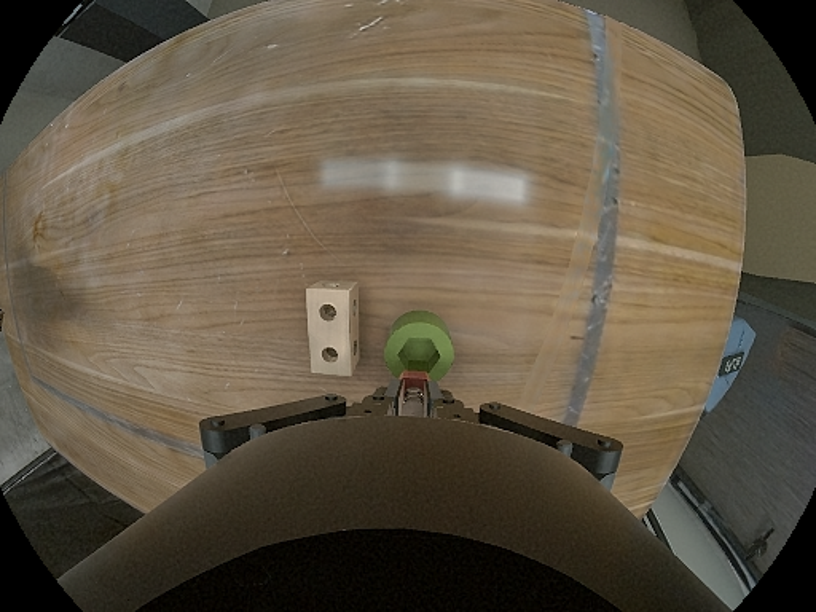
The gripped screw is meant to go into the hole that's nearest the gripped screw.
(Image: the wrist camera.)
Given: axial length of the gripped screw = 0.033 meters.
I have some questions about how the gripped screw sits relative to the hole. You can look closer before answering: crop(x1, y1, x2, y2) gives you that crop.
crop(330, 310, 490, 470)
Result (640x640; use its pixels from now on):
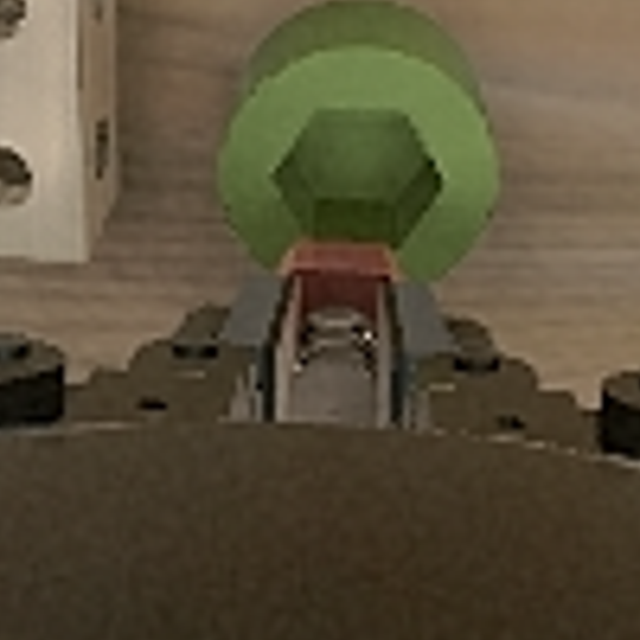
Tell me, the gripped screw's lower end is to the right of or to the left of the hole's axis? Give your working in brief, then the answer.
Leading end at [337, 310], hole at [358, 181]
Gap along the axis ≈ 22.8 mm
Pushed straight in, it lands at [340, 242]
Its miss has a component of 15.3 px to the left
Scale that way ≈ 6.06 px/mm
Offset = 15.3 / 6.06 = 2.5 mm
Final answer: Left
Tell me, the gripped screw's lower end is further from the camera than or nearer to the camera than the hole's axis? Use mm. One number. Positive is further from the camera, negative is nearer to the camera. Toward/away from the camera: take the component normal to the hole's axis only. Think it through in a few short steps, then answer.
Leading end at [337, 310], hole at [358, 181]
Gap along the axis ≈ 22.8 mm
Pushed straight in, it lands at [340, 242]
Its miss has a component of 61.8 px further from the camera
Scale that way ≈ 5.43 px/mm
Offset = 61.8 / 5.43 = 11.4 mm
Final answer: 11.4
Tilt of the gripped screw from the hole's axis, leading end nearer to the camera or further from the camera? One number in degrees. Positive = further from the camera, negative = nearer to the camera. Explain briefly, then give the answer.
If it were straight, the gripped screw would be seen about 30° from end-on
It's seen about 23° from end-on
Its tail end leans 30 - 23 = 7° nearer to the camera, so its leading end points further from the camera
Final answer: 7
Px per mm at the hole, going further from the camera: 5.6
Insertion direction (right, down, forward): [0.04, -0.26, 0.97]
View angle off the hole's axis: 24 deg
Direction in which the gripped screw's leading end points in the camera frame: [0.04, -0.13, 0.99]
